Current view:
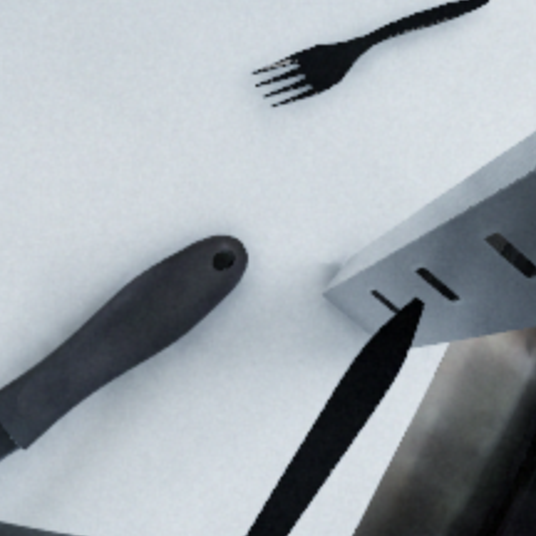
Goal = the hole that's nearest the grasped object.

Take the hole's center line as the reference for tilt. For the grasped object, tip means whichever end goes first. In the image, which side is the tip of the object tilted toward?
Left
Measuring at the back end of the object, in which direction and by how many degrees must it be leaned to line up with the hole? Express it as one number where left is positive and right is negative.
+3.0°
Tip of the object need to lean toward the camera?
Yes
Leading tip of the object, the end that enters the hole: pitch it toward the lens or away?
Toward the lens
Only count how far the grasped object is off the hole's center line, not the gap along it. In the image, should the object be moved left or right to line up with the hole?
Right
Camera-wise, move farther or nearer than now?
Nearer
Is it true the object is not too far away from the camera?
No
